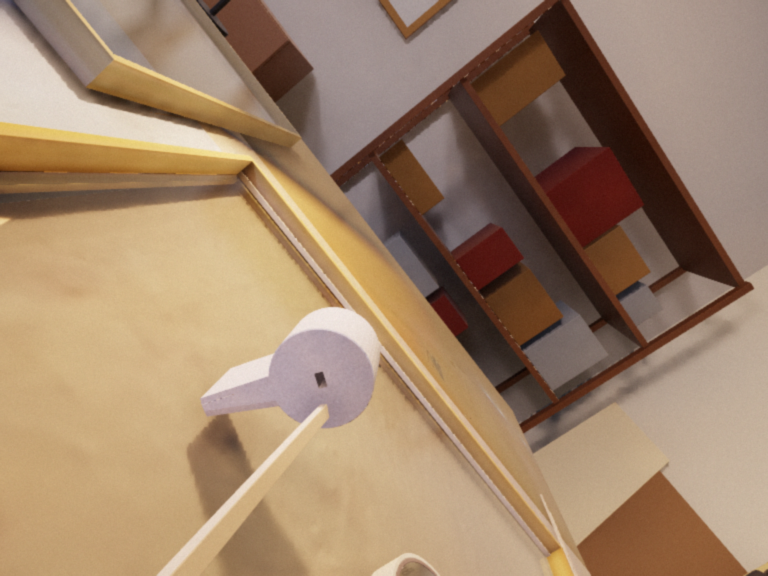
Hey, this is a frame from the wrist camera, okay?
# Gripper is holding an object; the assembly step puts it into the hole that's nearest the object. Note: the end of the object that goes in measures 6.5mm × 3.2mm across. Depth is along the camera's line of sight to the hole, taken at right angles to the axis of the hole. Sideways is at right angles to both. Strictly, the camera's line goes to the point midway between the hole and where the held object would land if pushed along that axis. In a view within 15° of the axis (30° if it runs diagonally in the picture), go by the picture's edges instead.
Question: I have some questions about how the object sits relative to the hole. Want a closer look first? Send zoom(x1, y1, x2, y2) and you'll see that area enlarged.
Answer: zoom(230, 350, 370, 490)
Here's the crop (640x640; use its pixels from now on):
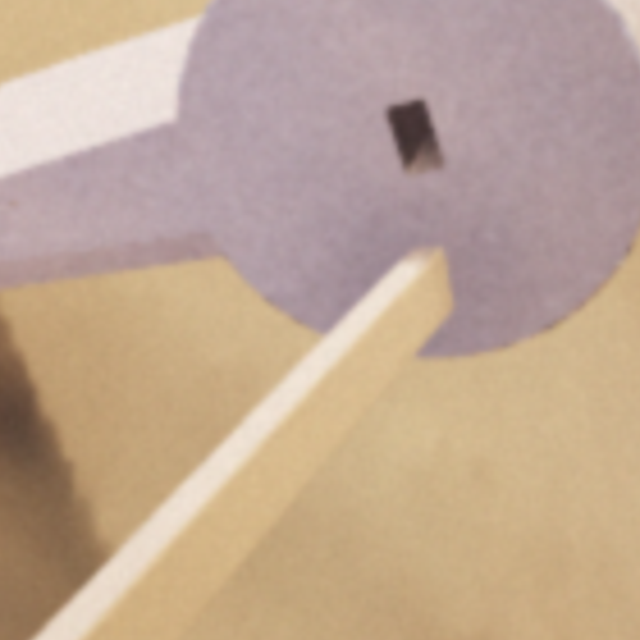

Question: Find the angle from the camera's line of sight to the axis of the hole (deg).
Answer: 26

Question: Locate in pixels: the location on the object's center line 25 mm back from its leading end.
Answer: x=347, y=379

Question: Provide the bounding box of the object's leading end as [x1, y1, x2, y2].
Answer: [408, 245, 455, 315]

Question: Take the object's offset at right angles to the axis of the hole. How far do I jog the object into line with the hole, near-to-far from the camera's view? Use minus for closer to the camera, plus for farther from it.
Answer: -4.9 mm

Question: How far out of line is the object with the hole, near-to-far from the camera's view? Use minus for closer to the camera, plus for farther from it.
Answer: +4.9 mm

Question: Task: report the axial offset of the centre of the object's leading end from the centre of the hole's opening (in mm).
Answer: 14.8

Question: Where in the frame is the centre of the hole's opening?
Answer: x=415, y=137

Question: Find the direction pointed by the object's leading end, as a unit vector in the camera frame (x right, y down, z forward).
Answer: [0.14, -0.05, 0.99]

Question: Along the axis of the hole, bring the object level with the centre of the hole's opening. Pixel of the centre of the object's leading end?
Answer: x=460, y=208

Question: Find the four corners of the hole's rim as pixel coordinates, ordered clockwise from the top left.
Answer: x=384, y=108, x=424, y=98, x=446, y=167, x=406, y=177

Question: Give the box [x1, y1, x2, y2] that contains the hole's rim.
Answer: [384, 98, 446, 177]

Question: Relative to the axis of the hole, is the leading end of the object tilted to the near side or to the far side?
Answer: far side
